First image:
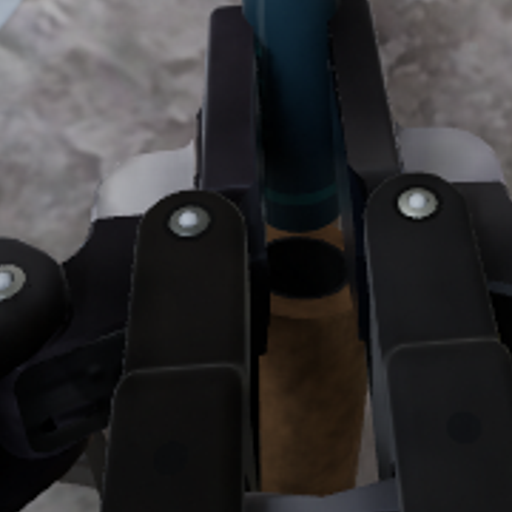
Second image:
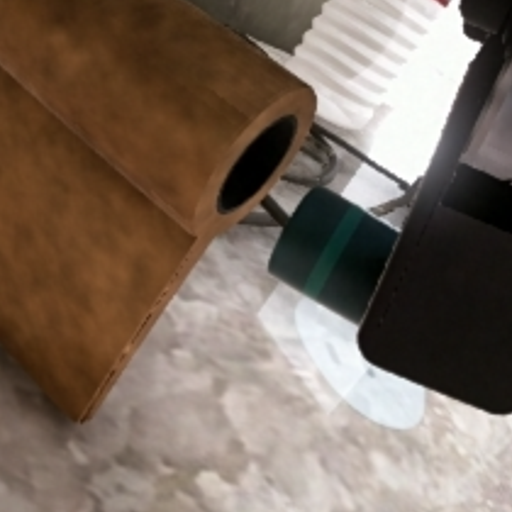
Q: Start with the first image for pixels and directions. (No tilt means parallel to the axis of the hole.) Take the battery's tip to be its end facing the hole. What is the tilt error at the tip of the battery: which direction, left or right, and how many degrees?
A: Right, 7°

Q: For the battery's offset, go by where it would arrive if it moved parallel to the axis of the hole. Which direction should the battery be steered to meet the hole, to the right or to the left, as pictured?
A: It should be steered to the right.

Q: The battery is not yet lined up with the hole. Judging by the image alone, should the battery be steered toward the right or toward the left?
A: Toward the right

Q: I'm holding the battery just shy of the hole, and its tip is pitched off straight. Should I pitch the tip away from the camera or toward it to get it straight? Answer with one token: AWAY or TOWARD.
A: TOWARD

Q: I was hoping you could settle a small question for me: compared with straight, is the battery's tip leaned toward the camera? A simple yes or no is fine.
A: No

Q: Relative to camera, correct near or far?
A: Near

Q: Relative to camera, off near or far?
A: Far
